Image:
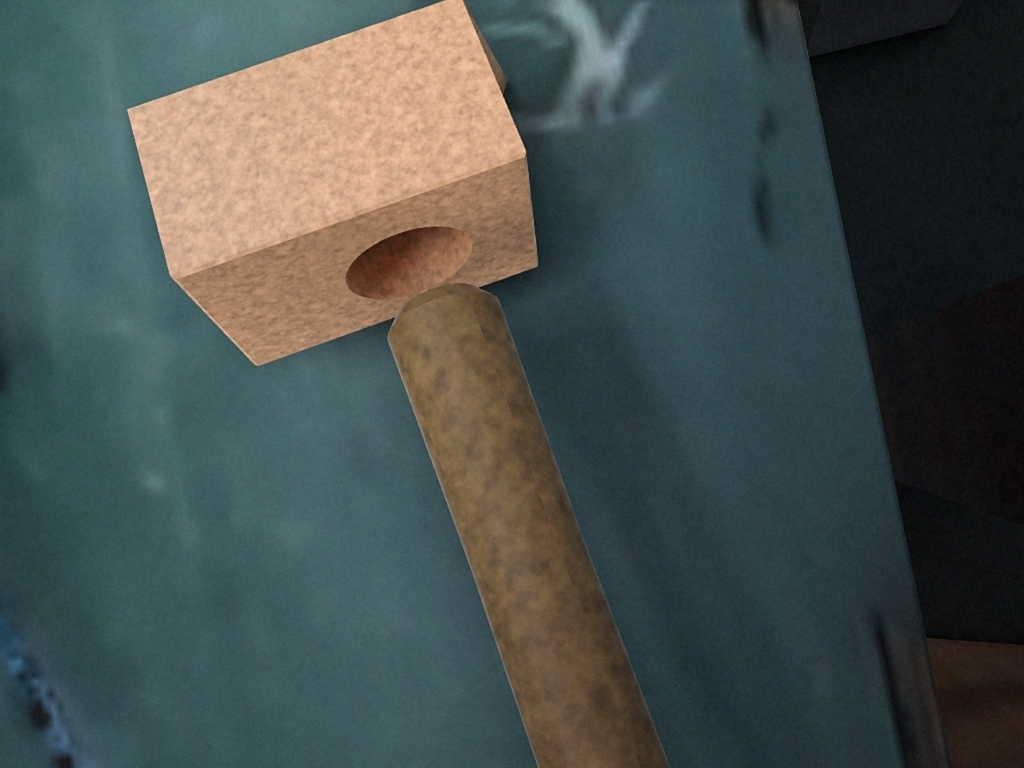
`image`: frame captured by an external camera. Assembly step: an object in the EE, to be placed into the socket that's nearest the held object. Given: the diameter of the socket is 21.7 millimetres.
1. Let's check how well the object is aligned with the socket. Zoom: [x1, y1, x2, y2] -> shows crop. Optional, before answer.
[0, 100, 620, 720]
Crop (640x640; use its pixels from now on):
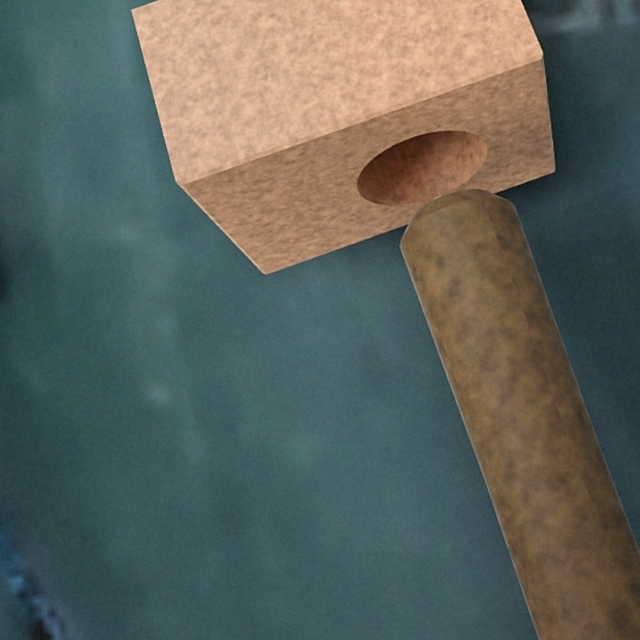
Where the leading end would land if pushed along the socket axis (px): (434, 164)

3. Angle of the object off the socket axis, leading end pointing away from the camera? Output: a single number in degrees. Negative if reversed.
-1.1
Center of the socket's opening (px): (422, 169)
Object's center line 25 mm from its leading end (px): (505, 356)
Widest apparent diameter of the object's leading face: 105 px
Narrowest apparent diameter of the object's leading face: 42 px
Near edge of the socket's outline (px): (411, 137)
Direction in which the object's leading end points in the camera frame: [-0.34, -0.89, 0.31]
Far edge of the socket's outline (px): (433, 197)
